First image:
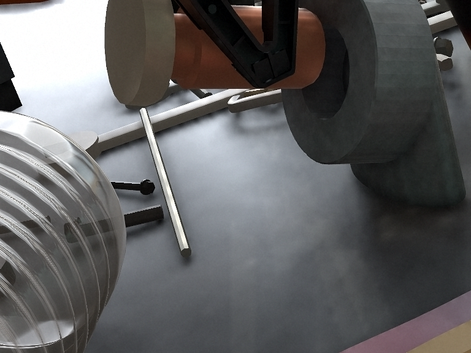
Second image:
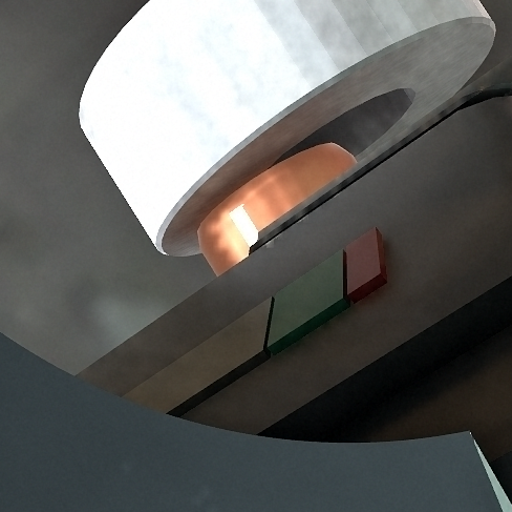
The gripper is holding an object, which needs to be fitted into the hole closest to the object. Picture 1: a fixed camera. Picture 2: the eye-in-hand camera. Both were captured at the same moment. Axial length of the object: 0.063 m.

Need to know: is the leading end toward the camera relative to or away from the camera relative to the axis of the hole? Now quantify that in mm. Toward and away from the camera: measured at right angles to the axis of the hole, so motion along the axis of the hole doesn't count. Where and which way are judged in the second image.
Toward, 4.8 mm
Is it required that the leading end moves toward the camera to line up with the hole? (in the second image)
No
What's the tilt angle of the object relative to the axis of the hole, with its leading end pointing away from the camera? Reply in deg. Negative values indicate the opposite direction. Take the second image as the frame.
-1
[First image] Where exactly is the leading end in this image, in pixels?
(306, 48)
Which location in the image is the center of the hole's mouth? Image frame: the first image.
(323, 71)
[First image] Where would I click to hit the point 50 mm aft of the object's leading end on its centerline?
(162, 46)
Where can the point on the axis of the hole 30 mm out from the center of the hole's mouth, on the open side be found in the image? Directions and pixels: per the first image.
(238, 70)
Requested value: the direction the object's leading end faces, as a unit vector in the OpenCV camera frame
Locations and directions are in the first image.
[0.91, -0.04, 0.42]
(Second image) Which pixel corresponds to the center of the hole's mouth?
(330, 150)
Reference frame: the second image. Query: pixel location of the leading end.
(268, 190)
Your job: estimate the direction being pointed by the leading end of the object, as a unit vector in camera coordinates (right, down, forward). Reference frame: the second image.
[-0.54, -0.84, 0.05]
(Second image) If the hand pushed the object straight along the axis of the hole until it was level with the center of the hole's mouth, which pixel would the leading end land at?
(264, 184)
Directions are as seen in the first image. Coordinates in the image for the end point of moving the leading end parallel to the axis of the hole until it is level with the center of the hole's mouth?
(309, 48)
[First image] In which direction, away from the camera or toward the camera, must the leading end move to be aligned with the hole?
Toward
